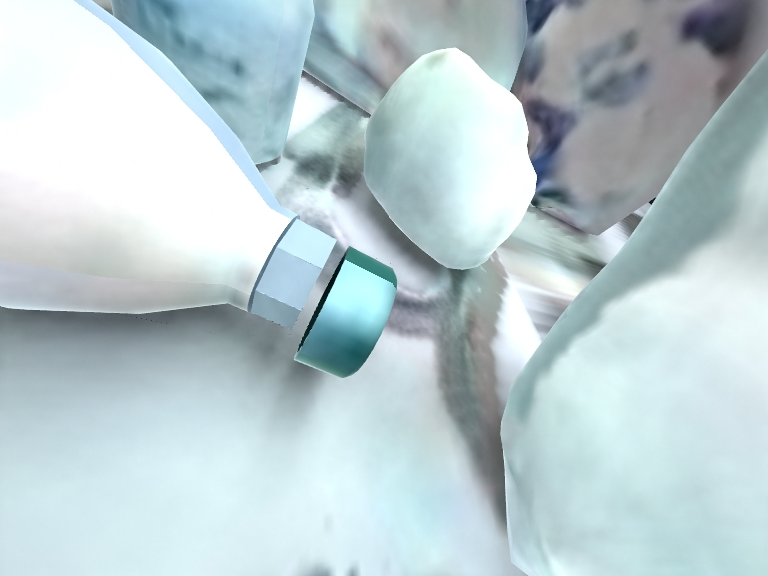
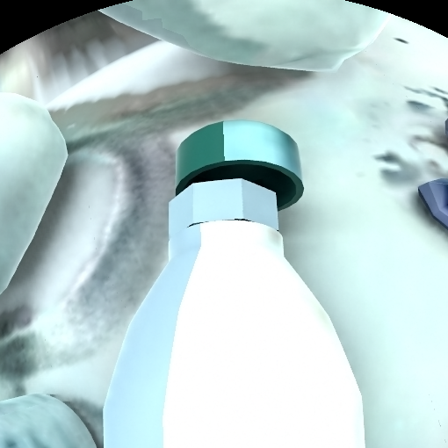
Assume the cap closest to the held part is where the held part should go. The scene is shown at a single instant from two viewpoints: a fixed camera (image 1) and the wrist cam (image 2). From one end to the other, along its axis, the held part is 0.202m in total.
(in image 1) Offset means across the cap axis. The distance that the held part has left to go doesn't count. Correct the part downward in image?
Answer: Yes
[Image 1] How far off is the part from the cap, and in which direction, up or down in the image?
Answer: 3.9 mm up
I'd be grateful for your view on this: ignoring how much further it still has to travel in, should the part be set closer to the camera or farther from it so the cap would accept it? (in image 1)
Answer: closer
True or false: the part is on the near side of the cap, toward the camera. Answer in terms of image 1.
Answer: False
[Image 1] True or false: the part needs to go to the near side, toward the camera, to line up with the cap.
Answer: True
